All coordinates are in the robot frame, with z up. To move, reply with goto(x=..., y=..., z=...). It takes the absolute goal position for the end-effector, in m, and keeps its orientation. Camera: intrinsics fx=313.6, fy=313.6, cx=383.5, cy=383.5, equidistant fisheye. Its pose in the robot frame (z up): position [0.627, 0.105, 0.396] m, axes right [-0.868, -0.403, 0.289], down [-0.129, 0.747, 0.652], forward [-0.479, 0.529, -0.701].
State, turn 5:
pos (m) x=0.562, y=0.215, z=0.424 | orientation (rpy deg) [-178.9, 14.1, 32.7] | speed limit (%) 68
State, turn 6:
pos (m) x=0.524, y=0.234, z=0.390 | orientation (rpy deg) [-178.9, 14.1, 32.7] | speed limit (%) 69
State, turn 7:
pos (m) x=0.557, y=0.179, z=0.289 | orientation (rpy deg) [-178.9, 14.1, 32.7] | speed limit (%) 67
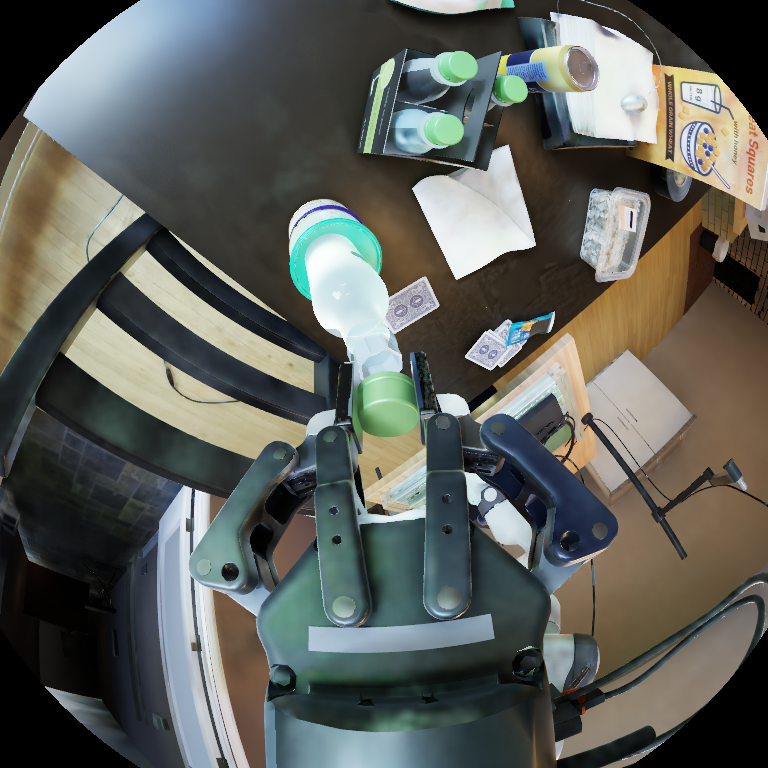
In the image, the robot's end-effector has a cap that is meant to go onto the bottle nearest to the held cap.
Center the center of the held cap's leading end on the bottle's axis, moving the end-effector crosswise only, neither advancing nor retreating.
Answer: goto(x=0.559, y=0.173, z=0.289)
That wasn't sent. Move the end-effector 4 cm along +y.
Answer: goto(x=0.557, y=0.219, z=0.289)
